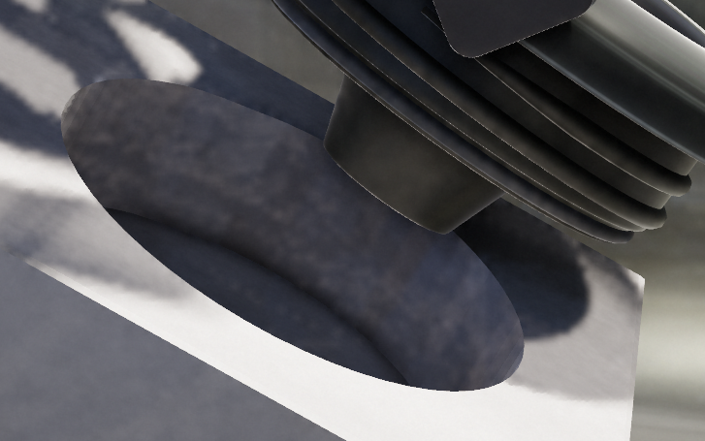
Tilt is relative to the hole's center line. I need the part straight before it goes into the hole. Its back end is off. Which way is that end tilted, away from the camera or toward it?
Away from the camera.
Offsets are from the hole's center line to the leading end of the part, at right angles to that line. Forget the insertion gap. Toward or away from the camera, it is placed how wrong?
Too far away from the camera
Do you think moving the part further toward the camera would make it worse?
No
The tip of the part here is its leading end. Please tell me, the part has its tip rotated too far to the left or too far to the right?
Too far to the left.
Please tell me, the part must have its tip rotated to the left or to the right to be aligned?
To the right.
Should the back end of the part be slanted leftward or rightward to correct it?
It should be slanted leftward.
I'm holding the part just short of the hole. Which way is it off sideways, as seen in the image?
Right.
